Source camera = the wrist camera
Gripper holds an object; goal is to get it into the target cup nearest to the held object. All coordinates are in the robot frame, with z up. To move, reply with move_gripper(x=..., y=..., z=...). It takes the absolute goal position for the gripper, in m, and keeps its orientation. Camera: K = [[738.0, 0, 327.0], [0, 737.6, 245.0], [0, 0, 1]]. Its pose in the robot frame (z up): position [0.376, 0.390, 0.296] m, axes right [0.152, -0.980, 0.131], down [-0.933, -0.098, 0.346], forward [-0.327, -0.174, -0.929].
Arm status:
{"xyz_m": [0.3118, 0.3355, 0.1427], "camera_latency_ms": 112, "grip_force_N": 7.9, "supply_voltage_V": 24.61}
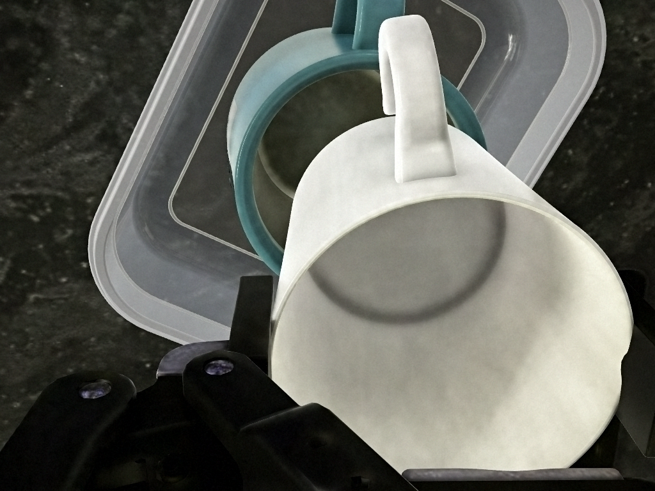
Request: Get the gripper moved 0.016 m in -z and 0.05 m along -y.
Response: move_gripper(x=0.3118, y=0.2855, z=0.1267)

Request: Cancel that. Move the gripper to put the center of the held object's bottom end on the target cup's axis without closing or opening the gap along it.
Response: move_gripper(x=0.3180, y=0.3442, z=0.1427)
